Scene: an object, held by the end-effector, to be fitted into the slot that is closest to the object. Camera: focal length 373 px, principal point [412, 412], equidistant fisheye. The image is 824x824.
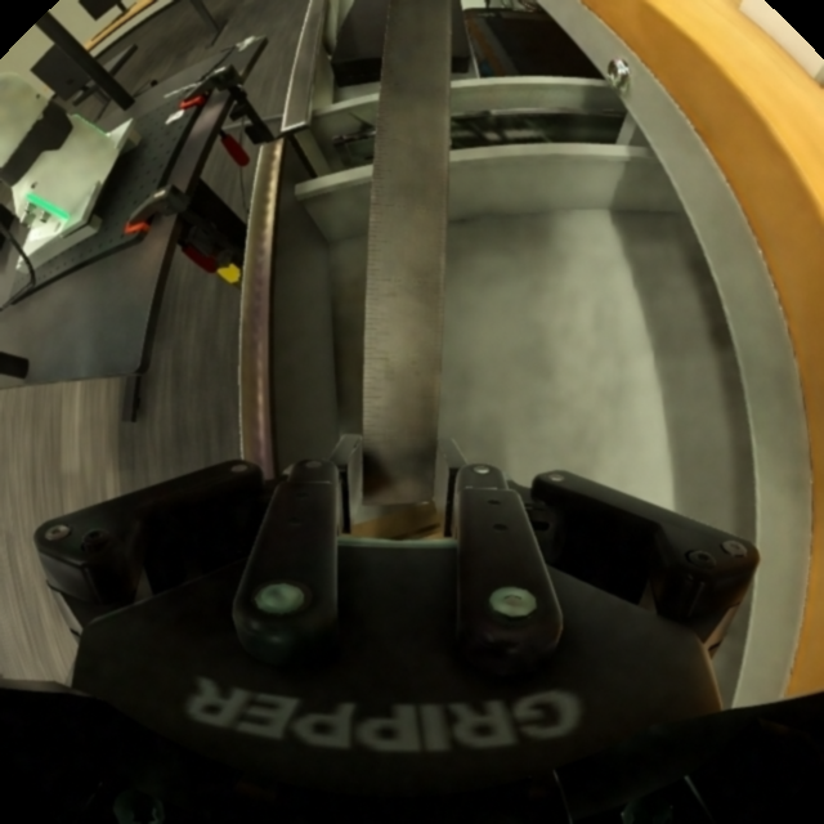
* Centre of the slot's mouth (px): [422, 530]
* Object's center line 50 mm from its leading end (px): [403, 363]
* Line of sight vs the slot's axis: 59.5 degrees
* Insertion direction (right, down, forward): [0.22, 0.95, 0.22]
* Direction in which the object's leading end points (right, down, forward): [-0.04, 0.97, 0.22]
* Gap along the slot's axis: 9.0 mm
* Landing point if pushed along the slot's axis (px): [403, 524]
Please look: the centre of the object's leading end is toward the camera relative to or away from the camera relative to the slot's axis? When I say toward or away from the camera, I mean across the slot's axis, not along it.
Away
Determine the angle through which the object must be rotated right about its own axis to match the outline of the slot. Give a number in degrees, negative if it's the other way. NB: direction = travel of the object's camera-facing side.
-0.1
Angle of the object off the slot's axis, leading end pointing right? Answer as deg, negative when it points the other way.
-15.3
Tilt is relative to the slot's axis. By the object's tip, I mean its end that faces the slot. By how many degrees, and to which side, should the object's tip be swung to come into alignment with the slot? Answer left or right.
15.3 degrees, right
